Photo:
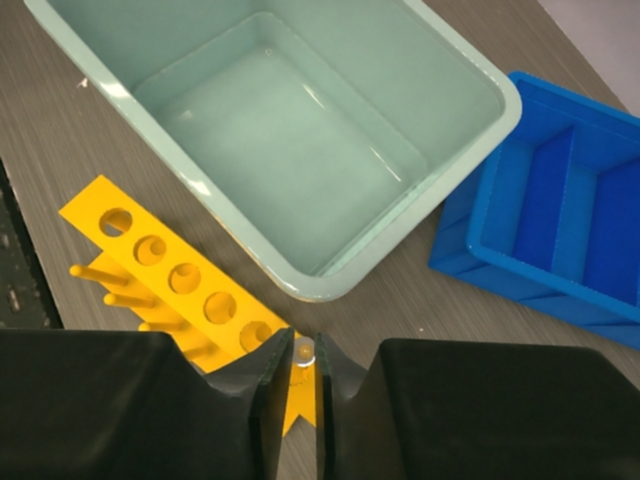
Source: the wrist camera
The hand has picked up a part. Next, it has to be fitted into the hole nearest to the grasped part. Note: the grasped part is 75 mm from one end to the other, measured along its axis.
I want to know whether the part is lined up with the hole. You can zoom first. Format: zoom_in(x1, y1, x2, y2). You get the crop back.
zoom_in(240, 310, 350, 420)
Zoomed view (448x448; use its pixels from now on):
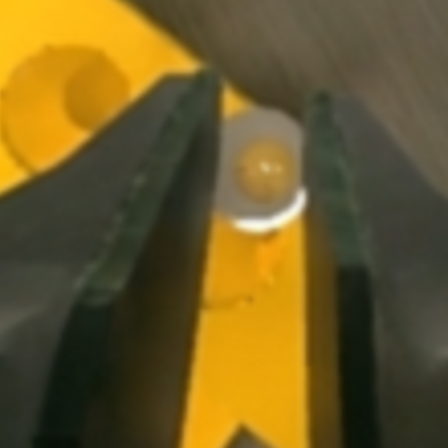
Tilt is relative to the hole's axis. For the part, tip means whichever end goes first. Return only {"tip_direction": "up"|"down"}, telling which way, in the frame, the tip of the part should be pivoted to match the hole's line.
{"tip_direction": "up"}
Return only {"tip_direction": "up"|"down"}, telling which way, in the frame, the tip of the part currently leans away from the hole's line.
{"tip_direction": "down"}
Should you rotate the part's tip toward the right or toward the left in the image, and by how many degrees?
Toward the left, 4°
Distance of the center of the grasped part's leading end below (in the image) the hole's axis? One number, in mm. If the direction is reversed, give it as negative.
-11
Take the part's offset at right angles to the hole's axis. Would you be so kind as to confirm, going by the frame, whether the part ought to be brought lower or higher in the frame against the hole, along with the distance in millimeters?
Lower, 11 mm
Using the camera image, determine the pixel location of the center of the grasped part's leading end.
(266, 170)
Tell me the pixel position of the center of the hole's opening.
(217, 236)
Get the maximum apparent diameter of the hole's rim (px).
143
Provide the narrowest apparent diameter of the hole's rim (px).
132
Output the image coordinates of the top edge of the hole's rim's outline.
(219, 165)
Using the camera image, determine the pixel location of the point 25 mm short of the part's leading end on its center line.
(264, 169)
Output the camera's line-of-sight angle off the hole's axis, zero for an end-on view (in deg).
7
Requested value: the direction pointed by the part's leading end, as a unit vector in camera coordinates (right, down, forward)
[-0.03, 0.34, 0.94]
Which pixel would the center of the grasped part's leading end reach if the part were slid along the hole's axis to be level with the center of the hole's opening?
(263, 165)
